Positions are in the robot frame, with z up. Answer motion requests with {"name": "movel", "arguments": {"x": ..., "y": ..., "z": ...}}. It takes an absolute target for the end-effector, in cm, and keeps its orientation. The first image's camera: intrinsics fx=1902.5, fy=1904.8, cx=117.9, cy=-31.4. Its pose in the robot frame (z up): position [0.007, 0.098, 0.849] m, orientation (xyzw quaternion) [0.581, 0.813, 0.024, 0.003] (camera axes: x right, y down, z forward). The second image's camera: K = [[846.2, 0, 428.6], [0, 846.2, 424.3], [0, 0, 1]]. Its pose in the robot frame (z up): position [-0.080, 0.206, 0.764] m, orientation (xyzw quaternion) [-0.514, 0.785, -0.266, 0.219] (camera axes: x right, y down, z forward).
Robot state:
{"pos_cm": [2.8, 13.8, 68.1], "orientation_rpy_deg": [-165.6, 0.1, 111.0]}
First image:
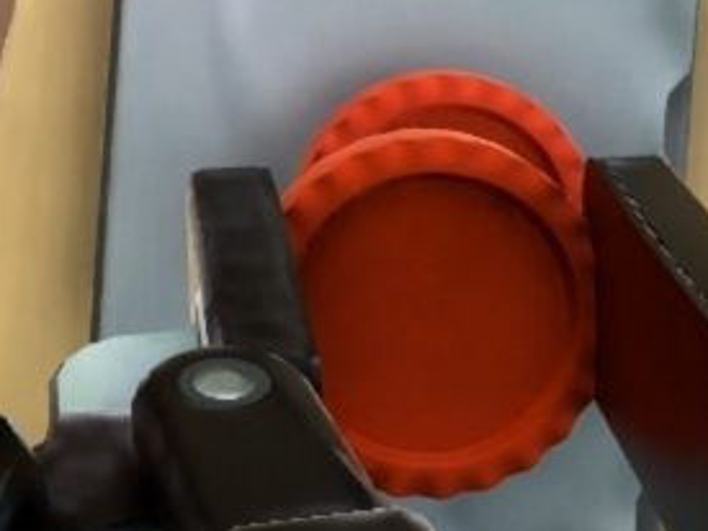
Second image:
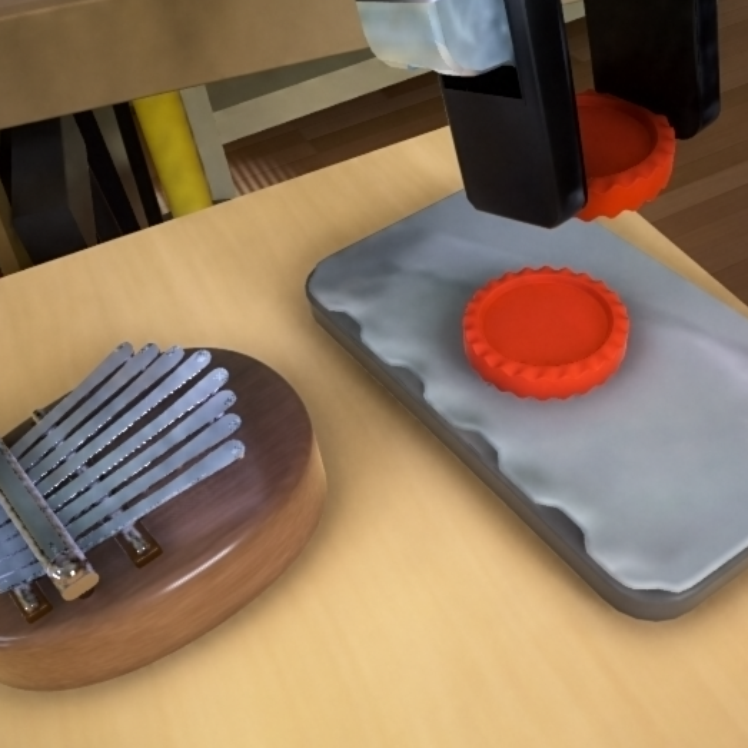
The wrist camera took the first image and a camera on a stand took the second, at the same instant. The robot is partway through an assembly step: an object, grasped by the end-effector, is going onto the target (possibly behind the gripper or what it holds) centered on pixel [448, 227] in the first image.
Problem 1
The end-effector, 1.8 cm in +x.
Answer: {"name": "movel", "arguments": {"x": 4.6, "y": 13.8, "z": 68.1}}
